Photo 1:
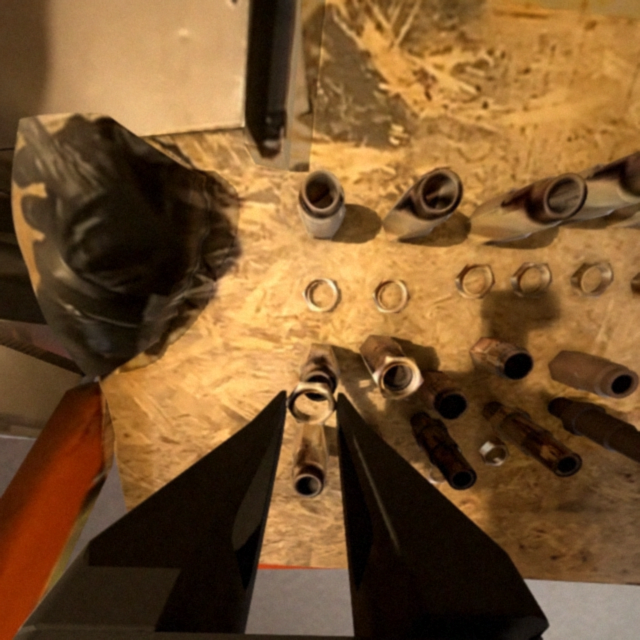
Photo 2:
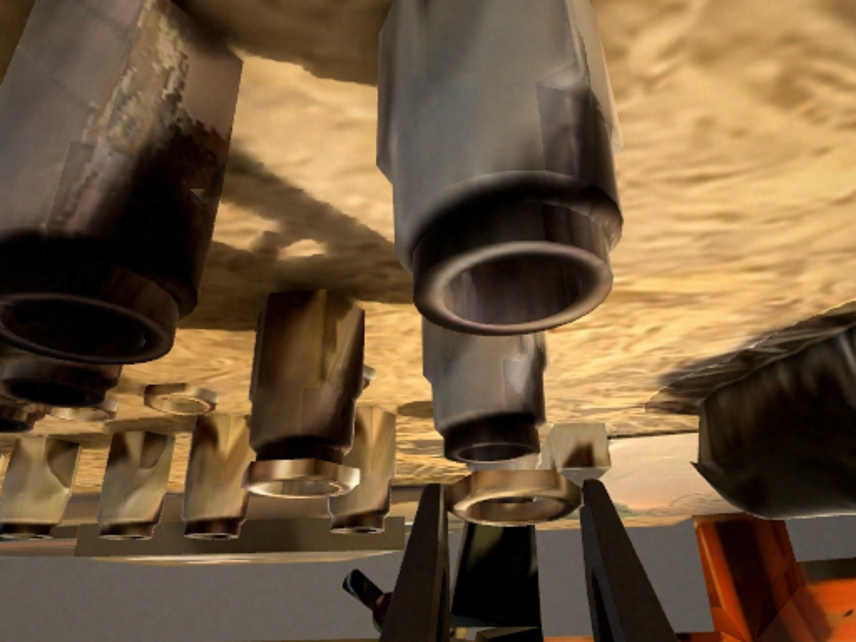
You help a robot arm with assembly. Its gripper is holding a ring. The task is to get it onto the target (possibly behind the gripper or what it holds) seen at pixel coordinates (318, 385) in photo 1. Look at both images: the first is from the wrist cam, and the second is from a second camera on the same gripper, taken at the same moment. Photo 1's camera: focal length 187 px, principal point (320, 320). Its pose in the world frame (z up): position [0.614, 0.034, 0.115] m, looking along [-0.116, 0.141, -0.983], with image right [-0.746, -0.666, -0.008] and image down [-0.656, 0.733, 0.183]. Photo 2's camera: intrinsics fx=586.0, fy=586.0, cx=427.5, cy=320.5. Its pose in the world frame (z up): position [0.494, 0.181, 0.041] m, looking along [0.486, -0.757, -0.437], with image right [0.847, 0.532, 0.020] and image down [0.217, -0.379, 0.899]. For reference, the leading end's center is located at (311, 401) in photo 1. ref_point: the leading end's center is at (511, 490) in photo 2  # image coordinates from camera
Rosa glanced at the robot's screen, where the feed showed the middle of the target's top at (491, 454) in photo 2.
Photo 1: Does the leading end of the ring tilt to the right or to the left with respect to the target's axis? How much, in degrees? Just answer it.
0.9 degrees left

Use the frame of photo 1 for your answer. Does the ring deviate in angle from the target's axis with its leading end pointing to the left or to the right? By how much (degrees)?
0.9 degrees left

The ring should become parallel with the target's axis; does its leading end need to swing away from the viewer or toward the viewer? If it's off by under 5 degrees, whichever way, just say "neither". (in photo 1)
away

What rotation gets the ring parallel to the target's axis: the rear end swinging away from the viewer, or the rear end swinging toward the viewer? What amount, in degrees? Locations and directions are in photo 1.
7.4 degrees toward

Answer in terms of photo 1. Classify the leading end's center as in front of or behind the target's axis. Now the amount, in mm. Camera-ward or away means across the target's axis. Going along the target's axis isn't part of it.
4.7 mm behind

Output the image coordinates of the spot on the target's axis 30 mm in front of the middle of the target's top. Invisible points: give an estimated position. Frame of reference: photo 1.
(317, 421)

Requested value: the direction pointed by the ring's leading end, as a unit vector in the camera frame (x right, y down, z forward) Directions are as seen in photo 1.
[0.00, -0.31, 0.95]

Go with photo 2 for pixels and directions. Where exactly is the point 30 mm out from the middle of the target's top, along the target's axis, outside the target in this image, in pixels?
(502, 605)

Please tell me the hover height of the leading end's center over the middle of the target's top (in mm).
8.8

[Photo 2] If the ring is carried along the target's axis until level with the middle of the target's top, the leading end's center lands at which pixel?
(508, 448)

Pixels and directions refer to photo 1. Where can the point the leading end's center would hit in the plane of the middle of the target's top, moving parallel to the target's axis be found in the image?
(312, 392)

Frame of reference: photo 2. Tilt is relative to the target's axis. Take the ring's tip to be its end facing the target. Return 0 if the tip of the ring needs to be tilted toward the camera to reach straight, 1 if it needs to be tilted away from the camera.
0

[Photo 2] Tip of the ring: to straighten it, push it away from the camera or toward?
Toward
